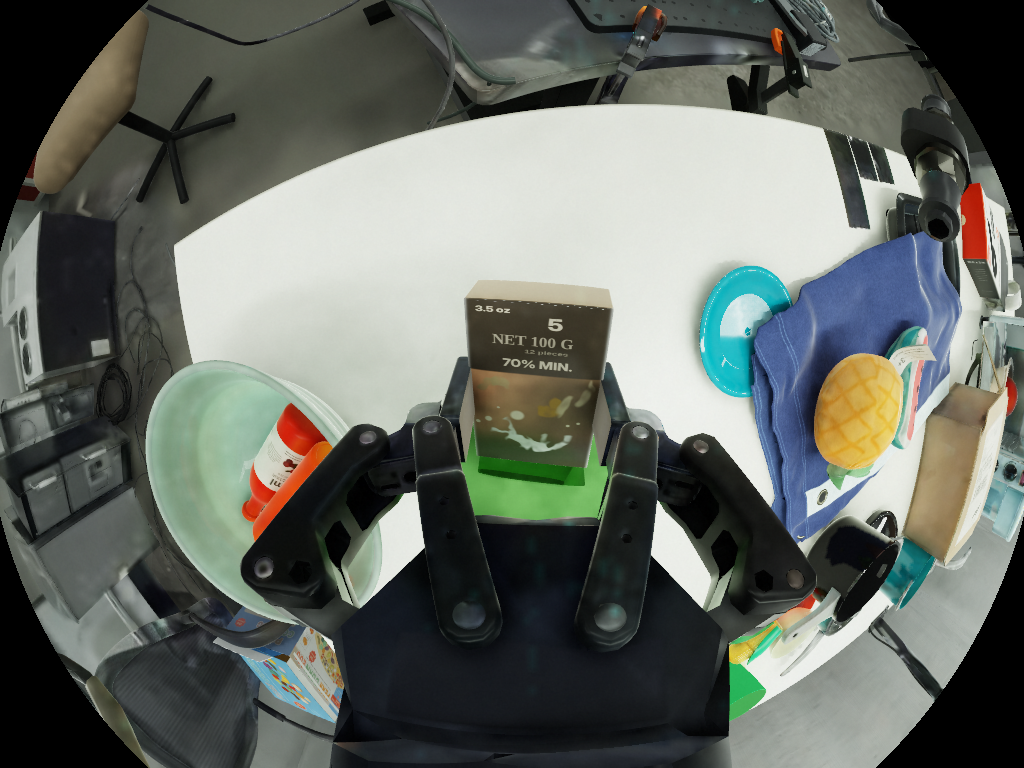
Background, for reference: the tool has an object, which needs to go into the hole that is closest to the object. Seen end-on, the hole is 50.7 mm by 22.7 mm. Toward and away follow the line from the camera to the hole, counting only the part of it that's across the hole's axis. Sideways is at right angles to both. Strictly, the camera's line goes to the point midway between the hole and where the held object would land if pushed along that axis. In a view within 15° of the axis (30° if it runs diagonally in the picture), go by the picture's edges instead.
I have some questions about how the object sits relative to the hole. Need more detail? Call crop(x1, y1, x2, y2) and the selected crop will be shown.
crop(390, 220, 710, 540)
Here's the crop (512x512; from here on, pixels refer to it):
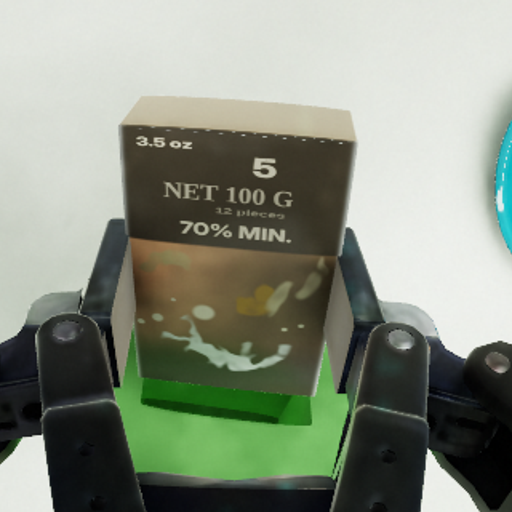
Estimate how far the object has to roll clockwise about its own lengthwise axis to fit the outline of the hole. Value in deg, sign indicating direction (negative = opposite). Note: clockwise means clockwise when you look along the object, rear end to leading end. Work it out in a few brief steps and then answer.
Across its leading end, its midline runs from [145, 353] to [315, 372]
Matched to the hole, that would run from [144, 361] to [314, 363]
So it's rolled about 8° clockwise
Final answer: -8
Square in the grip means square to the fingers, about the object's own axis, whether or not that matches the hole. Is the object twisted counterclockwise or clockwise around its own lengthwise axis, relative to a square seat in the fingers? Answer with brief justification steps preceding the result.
Across its leading end, its midline runs from [145, 353] to [315, 372]
Square in the fingers, that would run from [144, 360] to [314, 364]
So it's rolled about 7° clockwise
Final answer: Clockwise
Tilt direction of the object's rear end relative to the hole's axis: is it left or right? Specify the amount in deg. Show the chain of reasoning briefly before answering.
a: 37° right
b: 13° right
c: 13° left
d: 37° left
Leading end at [229, 363]
50 mm back along its center line: [237, 210]
If it were straight, that would be at [281, 235]
The difference has a component of 50.8 px left
At about 4.37 px/mm, that's 50.8 / 4.37 = 11.6 mm
Its rear end leans asin(11.6 / 50) = 13° that way, so its leading end points right
Final answer: c
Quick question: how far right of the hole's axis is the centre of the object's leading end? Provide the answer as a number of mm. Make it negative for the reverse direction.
-2.4
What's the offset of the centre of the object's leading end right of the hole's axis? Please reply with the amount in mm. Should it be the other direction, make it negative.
-2.4
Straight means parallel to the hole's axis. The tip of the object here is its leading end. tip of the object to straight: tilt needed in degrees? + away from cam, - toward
+5°
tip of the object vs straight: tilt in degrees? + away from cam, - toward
-5°
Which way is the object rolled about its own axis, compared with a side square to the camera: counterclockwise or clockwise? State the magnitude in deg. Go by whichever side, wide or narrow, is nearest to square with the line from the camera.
Clockwise, 5°
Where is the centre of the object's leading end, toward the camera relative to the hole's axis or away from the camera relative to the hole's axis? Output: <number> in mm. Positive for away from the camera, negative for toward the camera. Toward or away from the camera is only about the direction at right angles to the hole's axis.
1.1
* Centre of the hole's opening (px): [229, 386]
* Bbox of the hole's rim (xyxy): [140, 342, 312, 428]
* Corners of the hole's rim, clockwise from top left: [147, 342], [307, 366], [312, 428], [140, 406]
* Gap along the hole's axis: 8.9 mm
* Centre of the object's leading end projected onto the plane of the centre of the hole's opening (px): [222, 380]
